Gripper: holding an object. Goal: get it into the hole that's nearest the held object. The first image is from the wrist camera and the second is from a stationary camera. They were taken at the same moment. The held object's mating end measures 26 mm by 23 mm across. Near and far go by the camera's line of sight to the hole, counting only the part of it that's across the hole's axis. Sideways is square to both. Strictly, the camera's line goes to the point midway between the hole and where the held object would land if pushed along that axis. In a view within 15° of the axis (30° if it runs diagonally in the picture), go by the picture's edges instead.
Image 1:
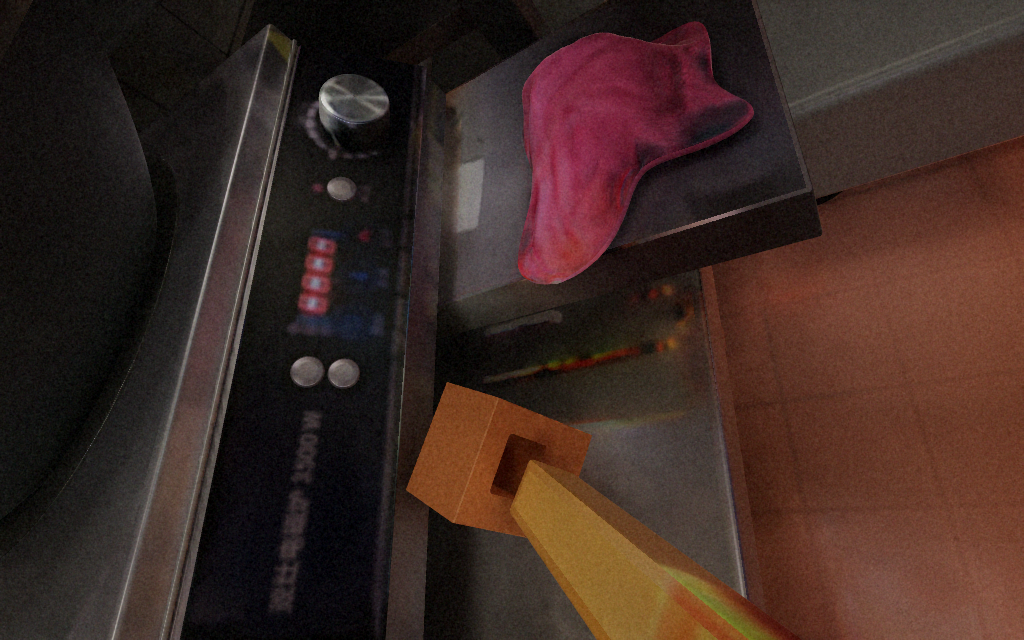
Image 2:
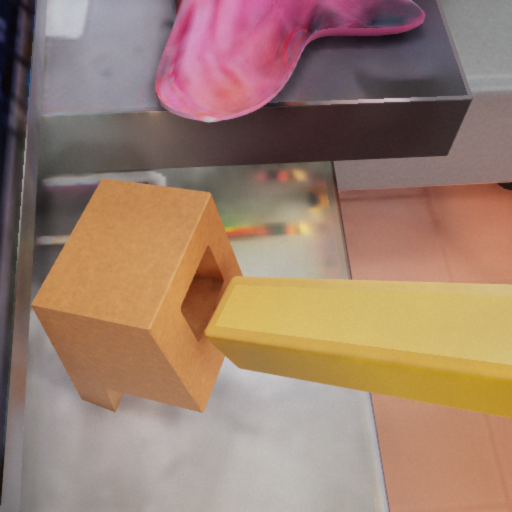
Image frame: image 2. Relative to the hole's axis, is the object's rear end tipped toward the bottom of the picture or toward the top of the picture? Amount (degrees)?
4 degrees up
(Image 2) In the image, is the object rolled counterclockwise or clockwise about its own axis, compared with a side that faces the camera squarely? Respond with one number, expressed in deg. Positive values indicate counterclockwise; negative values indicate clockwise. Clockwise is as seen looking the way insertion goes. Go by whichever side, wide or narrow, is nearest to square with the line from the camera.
-28
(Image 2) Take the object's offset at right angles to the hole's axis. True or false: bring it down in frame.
False
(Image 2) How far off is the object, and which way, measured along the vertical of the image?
8 mm toward the bottom
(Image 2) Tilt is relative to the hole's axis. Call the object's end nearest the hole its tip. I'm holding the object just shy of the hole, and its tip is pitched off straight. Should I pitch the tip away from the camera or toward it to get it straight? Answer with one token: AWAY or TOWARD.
TOWARD
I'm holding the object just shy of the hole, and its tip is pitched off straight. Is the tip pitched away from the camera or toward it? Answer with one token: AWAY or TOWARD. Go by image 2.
AWAY
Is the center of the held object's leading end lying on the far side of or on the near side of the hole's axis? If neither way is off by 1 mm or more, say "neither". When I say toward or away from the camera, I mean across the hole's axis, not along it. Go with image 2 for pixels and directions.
far side
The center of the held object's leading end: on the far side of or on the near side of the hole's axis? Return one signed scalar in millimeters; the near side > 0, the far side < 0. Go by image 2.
-2
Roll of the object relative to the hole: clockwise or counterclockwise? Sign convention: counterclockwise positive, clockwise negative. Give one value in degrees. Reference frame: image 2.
1
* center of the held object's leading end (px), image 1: (541, 492)
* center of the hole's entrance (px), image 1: (519, 468)
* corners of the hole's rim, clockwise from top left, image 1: (510, 432), (547, 446), (528, 503), (488, 493)
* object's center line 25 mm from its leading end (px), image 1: (561, 513)
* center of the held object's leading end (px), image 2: (233, 322)
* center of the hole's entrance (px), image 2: (203, 294)
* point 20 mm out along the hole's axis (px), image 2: (256, 303)
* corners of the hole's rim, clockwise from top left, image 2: (208, 243), (224, 280), (198, 343), (179, 309)
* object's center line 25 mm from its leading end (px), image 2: (290, 328)
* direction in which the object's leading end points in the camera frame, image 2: [-0.76, -0.01, 0.65]
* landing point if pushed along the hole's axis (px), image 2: (201, 316)
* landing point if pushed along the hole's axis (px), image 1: (523, 483)
